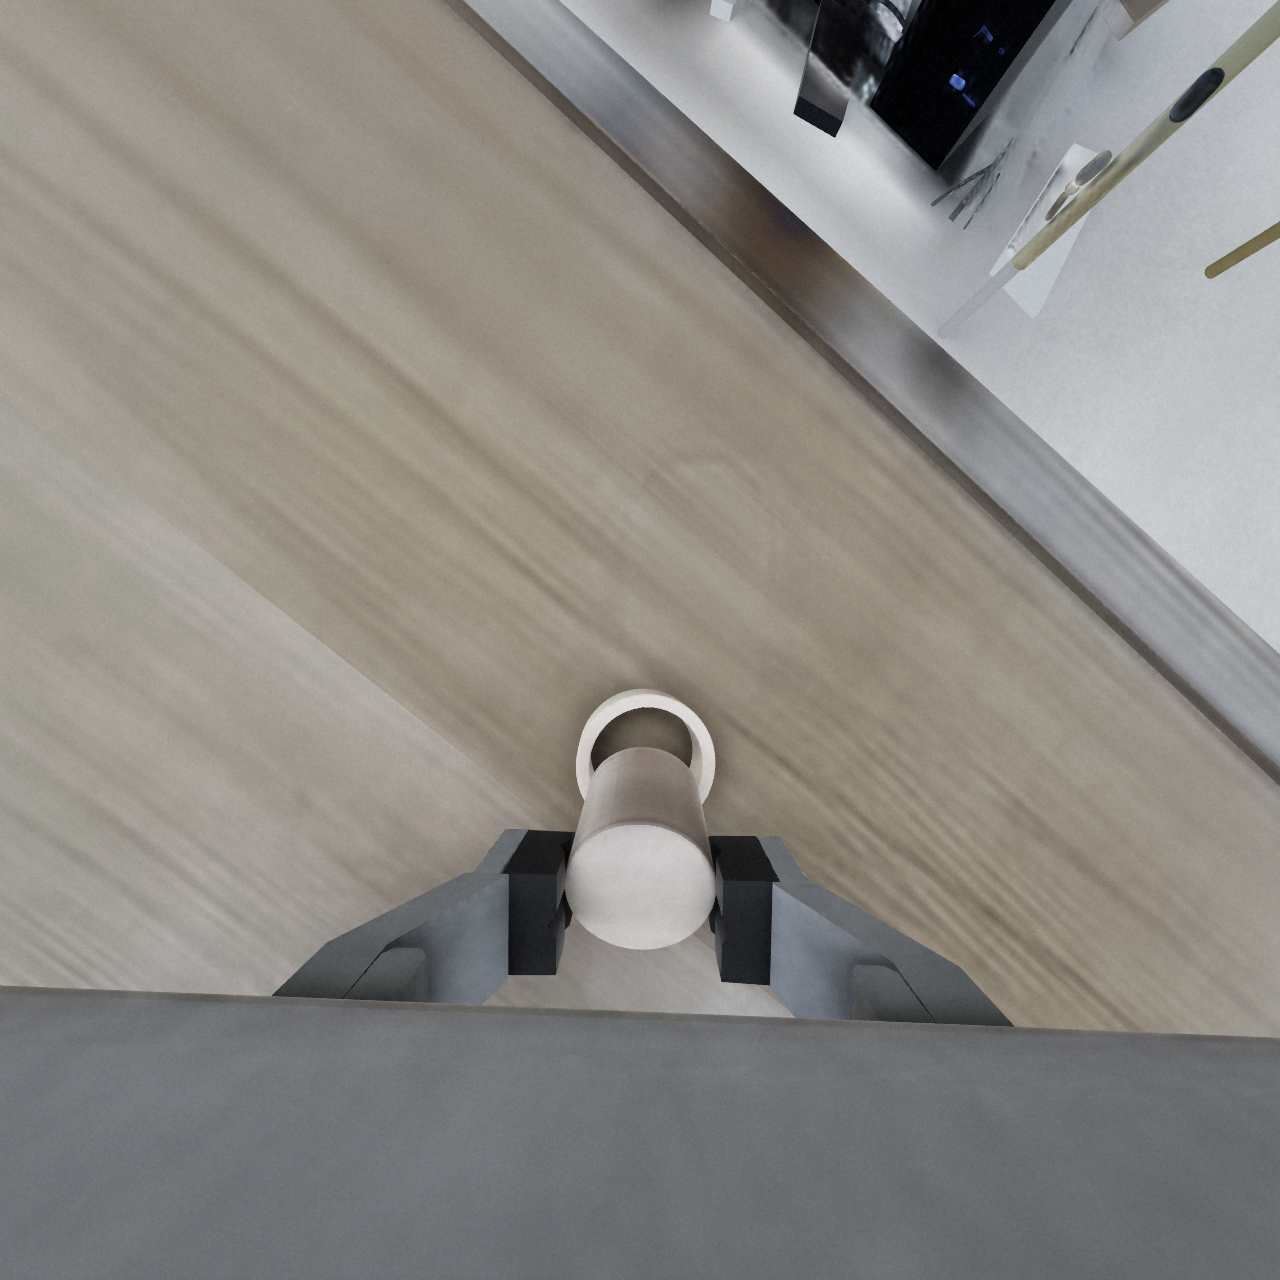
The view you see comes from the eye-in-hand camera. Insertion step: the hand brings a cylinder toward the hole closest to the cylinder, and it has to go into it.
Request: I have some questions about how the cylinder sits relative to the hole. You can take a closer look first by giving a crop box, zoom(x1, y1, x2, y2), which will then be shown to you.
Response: zoom(490, 620, 780, 910)
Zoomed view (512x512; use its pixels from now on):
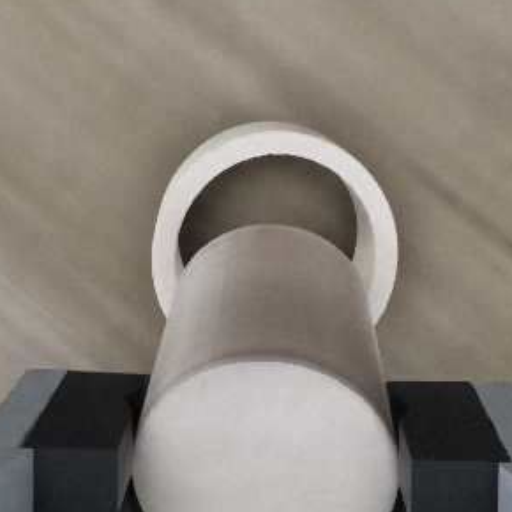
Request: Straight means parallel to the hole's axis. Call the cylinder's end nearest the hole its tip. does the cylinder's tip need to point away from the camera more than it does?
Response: yes
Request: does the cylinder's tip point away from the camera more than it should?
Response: no
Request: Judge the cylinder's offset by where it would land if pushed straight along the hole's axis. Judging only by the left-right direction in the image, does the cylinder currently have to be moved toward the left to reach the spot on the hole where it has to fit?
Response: No
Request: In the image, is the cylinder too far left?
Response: Yes
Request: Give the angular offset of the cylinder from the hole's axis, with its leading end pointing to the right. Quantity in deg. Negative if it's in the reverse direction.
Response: +11
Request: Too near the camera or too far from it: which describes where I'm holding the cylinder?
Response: Too far from it.
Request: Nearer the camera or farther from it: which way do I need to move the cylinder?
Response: Nearer the camera.
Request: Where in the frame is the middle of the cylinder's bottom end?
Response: (271, 310)
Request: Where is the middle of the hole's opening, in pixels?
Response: (277, 256)
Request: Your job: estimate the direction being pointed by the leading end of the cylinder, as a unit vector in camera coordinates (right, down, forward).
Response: [0.03, -0.22, 0.97]
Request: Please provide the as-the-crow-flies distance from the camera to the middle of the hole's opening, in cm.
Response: 11.5 cm
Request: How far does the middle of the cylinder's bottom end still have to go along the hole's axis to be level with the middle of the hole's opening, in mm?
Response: 8.1 mm
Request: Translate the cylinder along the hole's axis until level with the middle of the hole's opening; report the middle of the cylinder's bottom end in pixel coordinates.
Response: (266, 290)
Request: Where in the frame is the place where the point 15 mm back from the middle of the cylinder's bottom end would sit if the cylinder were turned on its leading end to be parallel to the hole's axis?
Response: (283, 356)
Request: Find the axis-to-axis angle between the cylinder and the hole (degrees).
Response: 16
